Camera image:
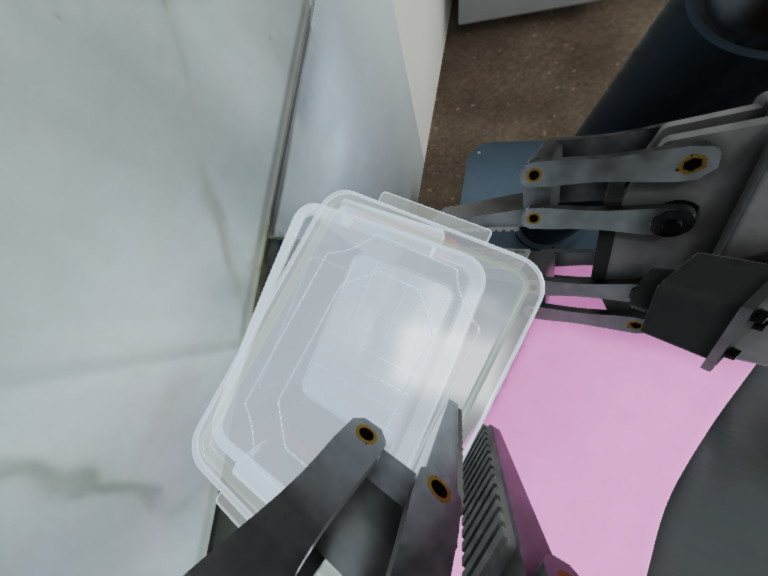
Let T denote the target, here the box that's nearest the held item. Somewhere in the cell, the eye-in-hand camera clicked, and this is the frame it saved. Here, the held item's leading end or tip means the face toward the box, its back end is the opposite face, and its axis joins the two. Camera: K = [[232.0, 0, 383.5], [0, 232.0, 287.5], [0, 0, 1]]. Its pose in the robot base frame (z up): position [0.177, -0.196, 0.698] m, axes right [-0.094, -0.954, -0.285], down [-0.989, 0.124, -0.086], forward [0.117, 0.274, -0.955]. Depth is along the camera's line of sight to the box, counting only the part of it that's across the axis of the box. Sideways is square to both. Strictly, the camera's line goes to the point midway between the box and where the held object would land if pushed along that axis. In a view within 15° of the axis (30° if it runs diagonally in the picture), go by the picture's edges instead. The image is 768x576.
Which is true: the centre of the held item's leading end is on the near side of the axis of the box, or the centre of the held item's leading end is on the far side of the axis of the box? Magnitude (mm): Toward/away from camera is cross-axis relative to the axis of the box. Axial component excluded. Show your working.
Leading end at (351, 369), box at (327, 363)
Gap along the axis ≈ 14.0 mm
Pushed straight on, it lands at (361, 363)
Its miss has a component of 30.5 px to the near side
Scale that way ≈ 1.44 px/mm
Offset = 30.5 / 1.44 = 21.2 mm
=> near side, 21.2 mm

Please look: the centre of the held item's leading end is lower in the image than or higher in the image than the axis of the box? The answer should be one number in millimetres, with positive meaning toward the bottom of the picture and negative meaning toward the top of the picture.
9.8

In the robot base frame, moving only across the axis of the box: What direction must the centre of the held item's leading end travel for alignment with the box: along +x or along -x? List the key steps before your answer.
Move toward the bottom of the picture ≈ -9.8 mm, along [-0.93, -0.37, 0.00]
Move to the far side ≈ 21.2 mm, along [-0.37, 0.93, 0.00]
x: -9.8 × -0.93 + 21.2 × -0.37 = 1.3 mm
=> +x

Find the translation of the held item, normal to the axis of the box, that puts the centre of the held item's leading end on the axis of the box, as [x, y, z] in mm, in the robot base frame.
[1.3, 23.3, 0.0]

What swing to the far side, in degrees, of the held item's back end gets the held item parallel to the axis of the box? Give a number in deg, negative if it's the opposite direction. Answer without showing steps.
5

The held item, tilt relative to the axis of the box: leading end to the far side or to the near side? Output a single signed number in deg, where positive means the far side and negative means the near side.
5

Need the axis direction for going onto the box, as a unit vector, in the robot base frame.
[0.00, 0.00, -1.00]

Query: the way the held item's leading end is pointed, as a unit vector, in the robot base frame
[-0.09, 0.06, -0.99]

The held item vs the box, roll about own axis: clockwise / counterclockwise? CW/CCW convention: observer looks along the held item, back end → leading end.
clockwise

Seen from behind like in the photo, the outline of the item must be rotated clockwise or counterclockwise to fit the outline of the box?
counterclockwise

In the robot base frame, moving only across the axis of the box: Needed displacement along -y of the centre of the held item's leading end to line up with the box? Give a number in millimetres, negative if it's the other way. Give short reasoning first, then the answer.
Move toward the bottom of the picture ≈ -9.8 mm, along [-0.93, -0.37, 0.00]
Move to the far side ≈ 21.2 mm, along [-0.37, 0.93, 0.00]
y: -9.8 × -0.37 + 21.2 × 0.93 = 23.3 mm
=> -23.3

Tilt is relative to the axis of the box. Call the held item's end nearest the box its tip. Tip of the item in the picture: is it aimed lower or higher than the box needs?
lower
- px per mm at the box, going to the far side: 1.4
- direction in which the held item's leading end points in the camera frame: [0.23, 0.18, 0.95]
